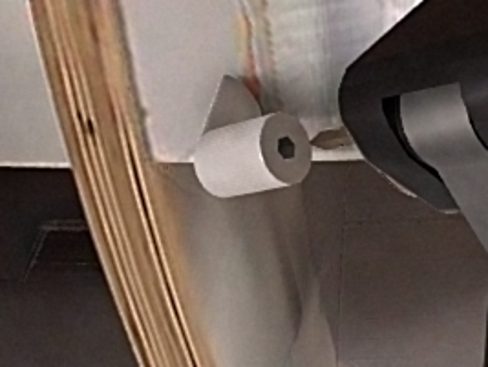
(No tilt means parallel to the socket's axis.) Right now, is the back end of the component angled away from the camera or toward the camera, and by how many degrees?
Toward the camera, 6.6 degrees
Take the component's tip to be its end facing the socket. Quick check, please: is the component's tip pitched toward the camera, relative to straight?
No
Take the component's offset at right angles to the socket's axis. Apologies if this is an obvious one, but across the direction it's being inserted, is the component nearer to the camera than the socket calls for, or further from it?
further
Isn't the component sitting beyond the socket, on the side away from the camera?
Yes
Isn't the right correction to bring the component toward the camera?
Yes
